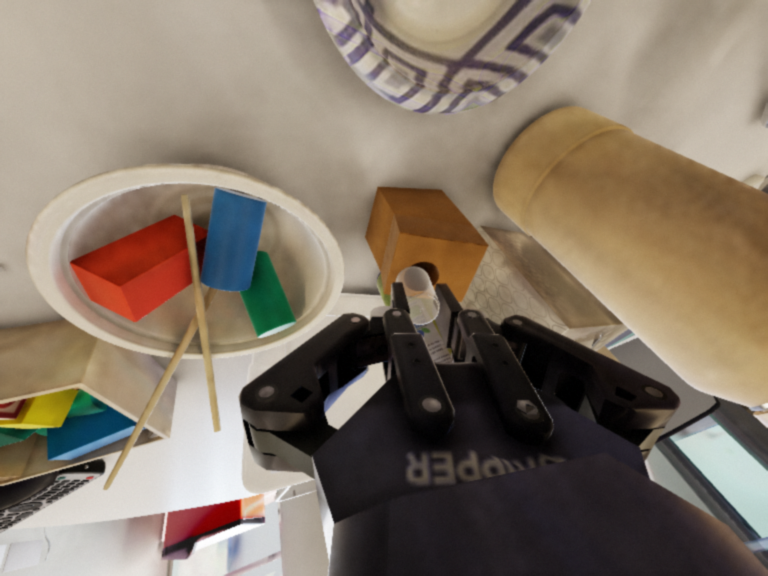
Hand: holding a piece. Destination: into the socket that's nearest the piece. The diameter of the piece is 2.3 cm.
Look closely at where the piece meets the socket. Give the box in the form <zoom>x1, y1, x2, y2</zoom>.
<zoom>360, 240, 480, 360</zoom>
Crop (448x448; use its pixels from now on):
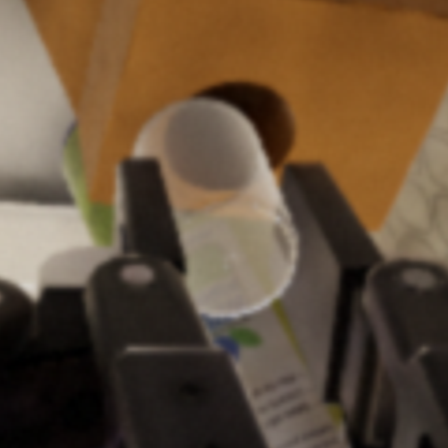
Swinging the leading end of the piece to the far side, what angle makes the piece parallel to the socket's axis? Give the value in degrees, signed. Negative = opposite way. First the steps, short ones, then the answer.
If it were straight, the piece would be seen about 38° from end-on
It's seen about 26° from end-on
Its tail end leans 38 - 26 = 12° to the near side, so its leading end points to the far side
Final answer: -12
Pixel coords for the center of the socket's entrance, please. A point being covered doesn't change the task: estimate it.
(229, 138)
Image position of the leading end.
(196, 157)
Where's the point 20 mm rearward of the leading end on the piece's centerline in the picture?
(213, 208)
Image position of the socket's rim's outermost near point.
(213, 85)
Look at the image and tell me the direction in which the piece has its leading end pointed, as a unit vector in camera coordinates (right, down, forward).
[-0.05, -0.44, 0.90]
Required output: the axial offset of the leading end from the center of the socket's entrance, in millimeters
4.8 mm
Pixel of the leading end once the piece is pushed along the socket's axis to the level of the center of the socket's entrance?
(191, 142)
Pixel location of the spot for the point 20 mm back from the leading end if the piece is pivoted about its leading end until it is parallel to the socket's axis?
(216, 228)
